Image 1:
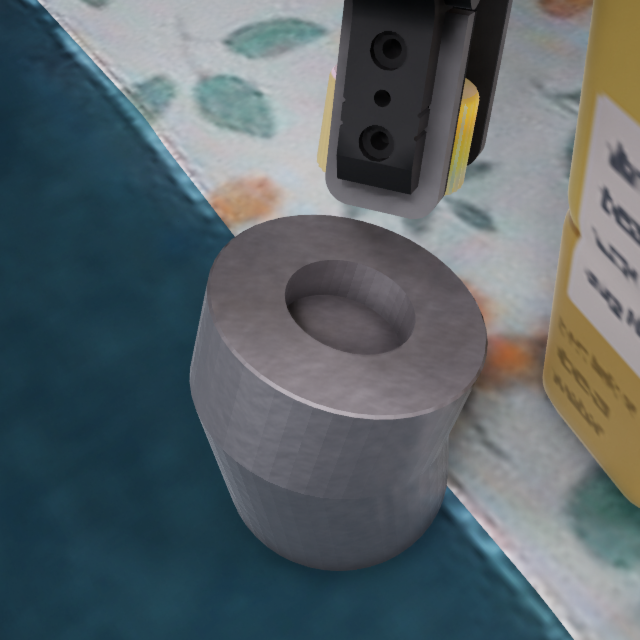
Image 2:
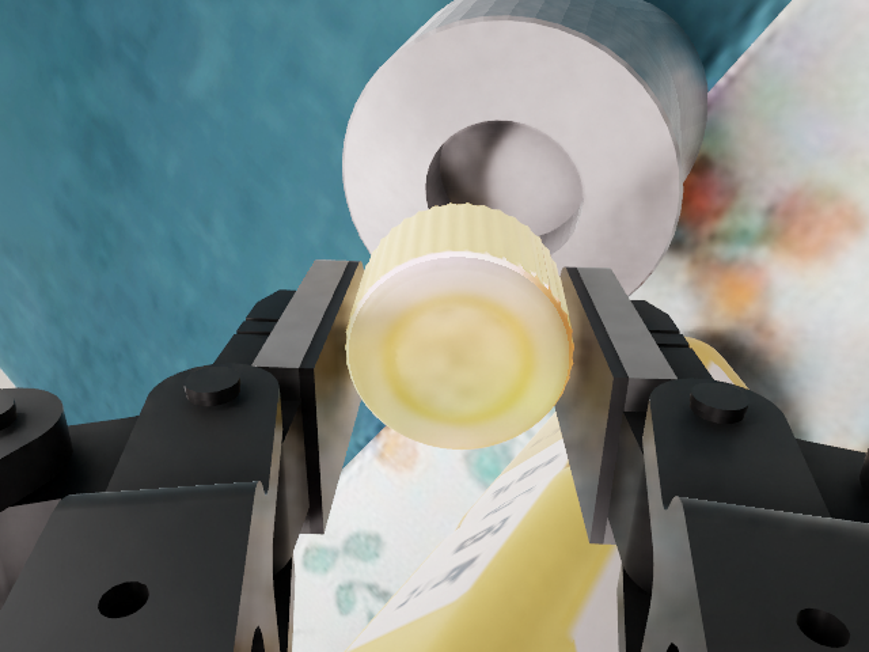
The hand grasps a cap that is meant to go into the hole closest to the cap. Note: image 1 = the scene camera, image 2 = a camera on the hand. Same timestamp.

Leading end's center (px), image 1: x=389, y=170
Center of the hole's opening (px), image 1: x=350, y=305
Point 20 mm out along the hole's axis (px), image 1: x=373, y=240
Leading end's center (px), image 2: x=461, y=299
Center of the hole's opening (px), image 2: x=502, y=198
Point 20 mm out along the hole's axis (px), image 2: x=481, y=249
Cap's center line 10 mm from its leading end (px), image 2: x=459, y=328
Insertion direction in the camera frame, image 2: [0.25, -0.59, 0.77]
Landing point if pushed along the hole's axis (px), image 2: x=504, y=190
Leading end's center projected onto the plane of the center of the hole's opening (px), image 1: x=345, y=301

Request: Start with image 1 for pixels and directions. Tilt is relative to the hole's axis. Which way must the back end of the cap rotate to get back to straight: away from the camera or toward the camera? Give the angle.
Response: Toward the camera, 13°

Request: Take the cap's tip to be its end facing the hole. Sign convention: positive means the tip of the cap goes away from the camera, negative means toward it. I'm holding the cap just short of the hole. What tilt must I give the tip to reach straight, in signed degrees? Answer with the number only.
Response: 13

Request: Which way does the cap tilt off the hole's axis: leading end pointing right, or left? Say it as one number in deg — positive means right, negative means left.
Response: 8
